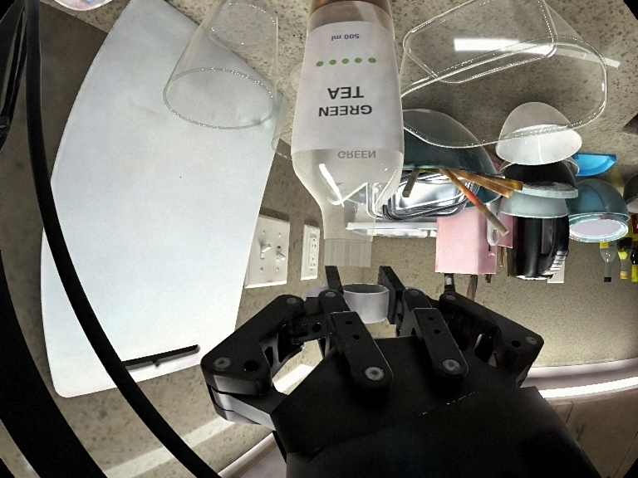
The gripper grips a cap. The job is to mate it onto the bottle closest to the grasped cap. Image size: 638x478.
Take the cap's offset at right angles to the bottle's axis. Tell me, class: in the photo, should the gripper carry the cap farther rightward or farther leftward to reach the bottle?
It should carry it farther leftward.
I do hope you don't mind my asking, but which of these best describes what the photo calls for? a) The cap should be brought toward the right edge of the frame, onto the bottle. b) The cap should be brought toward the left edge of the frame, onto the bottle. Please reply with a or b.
b
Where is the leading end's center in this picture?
(363, 288)
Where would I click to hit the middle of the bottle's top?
(346, 266)
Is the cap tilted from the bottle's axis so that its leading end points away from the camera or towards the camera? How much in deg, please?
towards, 5.3°
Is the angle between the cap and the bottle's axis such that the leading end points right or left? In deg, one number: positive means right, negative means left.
-1.2
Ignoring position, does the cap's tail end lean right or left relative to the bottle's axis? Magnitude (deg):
right, 1.2°
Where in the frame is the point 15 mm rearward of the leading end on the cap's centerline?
(361, 312)
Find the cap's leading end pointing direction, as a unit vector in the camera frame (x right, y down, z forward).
[0.03, -1.00, -0.02]
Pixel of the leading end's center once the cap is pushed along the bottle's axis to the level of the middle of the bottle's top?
(364, 266)
